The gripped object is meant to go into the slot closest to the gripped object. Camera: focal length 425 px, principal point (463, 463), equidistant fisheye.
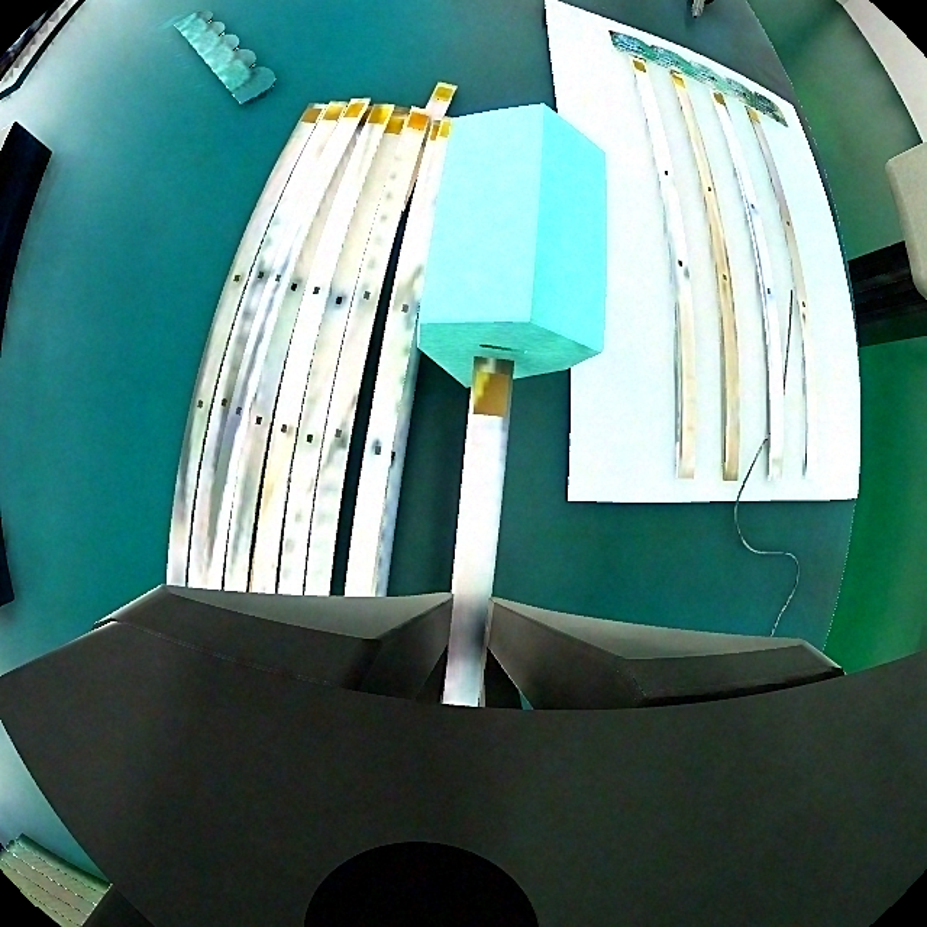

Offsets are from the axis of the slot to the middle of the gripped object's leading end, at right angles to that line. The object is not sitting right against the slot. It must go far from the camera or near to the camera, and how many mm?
Near to the camera, by 6 mm.
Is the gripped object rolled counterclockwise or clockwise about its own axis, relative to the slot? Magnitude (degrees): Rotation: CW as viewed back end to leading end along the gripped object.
counterclockwise, 7 deg
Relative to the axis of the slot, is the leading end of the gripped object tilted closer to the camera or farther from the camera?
farther
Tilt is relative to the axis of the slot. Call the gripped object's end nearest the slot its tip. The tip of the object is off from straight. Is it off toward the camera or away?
away
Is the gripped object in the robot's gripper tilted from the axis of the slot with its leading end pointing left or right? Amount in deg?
left, 1 deg
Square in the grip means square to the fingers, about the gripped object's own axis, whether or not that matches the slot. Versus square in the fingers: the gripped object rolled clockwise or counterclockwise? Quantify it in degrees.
clockwise, 2 deg
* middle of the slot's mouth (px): (503, 348)
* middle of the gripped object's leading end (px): (494, 358)
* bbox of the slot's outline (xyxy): [479, 343, 527, 353]
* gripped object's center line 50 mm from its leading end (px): (472, 581)
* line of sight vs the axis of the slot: 76 deg
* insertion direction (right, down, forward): [0.11, -0.99, -0.03]
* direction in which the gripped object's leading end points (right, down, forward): [0.10, -1.00, 0.00]
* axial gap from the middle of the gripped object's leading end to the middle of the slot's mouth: 1 mm
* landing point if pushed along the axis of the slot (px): (494, 354)
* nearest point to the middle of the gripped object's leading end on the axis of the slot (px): (502, 353)
